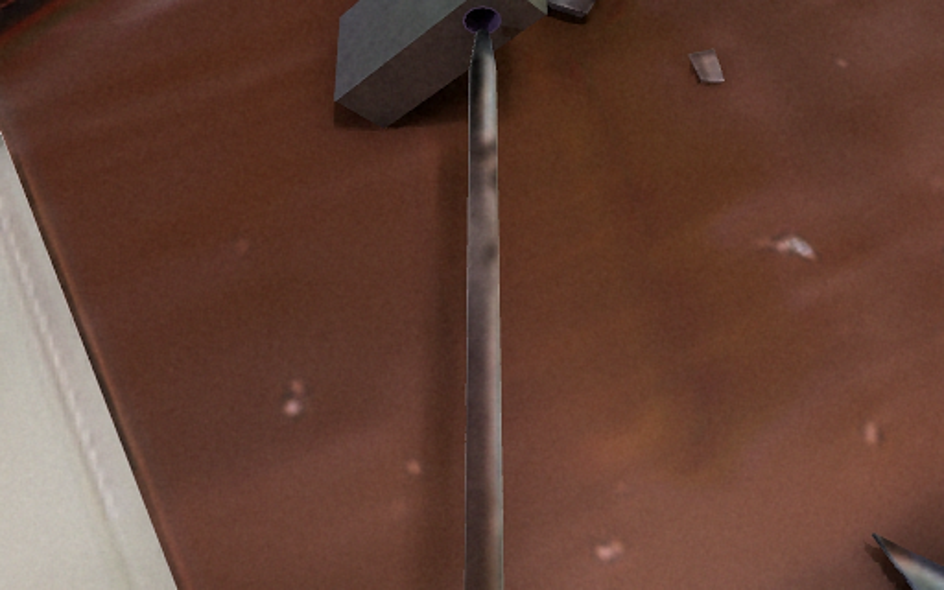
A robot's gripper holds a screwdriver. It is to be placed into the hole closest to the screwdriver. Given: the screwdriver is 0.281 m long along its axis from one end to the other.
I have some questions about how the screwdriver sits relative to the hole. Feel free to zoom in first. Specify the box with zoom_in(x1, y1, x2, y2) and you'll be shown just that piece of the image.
zoom_in(410, 0, 610, 200)
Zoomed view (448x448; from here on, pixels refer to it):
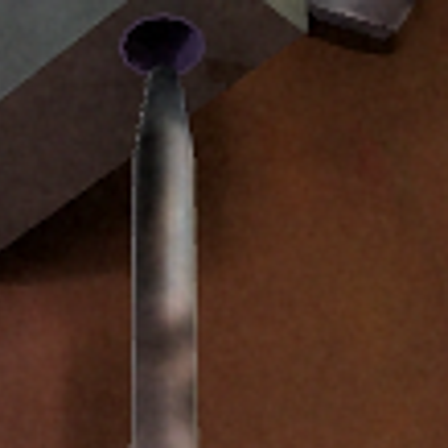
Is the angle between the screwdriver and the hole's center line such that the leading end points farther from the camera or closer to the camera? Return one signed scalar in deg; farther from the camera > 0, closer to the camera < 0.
5
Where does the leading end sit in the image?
(163, 76)
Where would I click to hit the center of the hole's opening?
(162, 46)
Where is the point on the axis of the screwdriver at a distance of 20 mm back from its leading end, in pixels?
(168, 216)
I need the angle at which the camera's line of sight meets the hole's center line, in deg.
45
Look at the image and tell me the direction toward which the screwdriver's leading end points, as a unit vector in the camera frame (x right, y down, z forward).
[-0.02, -0.84, 0.55]
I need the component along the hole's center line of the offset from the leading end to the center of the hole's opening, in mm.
3.7
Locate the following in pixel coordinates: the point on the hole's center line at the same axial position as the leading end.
(162, 73)
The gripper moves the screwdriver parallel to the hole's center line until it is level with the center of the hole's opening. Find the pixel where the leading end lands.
(162, 49)
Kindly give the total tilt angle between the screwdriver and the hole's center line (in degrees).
5
